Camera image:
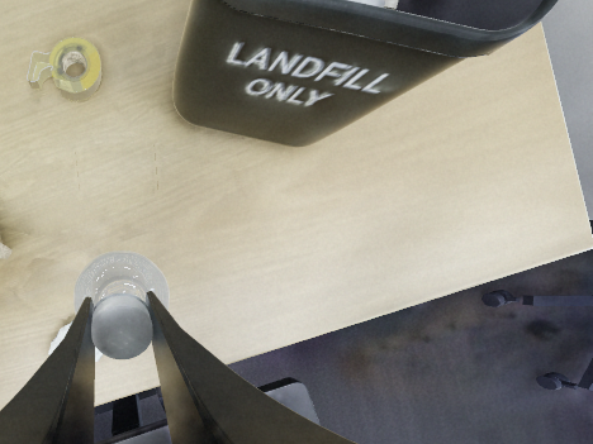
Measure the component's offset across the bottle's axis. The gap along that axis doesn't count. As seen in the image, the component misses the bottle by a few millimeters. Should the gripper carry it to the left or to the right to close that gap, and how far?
To the right, 1.3 mm

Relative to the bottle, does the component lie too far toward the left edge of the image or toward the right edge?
It lies too far toward the left edge.

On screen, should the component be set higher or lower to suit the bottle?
higher

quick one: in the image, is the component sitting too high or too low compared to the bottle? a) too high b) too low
b

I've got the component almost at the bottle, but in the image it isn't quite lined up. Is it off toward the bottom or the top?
bottom

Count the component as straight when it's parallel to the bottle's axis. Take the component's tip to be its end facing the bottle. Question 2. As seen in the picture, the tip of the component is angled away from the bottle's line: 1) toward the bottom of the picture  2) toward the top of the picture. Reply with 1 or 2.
2

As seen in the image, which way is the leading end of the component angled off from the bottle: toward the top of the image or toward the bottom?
top
